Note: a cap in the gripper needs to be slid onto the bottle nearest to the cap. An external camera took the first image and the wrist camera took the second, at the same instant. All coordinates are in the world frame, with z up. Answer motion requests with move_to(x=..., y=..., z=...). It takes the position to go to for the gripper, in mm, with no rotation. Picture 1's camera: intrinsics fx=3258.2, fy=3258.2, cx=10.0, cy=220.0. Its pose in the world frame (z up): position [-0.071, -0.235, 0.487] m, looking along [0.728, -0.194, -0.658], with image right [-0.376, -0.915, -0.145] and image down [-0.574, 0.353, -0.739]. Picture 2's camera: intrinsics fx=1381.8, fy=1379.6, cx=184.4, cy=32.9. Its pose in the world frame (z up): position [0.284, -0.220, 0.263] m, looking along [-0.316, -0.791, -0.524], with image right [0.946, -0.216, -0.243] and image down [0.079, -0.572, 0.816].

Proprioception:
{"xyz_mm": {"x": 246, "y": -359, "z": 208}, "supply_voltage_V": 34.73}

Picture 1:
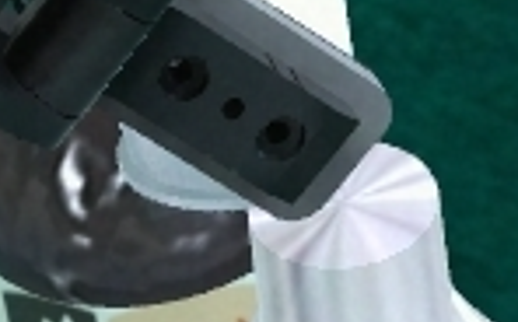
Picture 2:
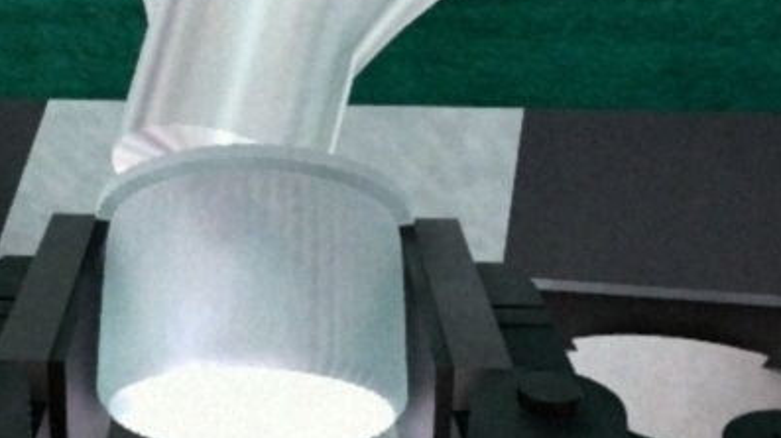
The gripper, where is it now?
{"x": 246, "y": -359, "z": 208}
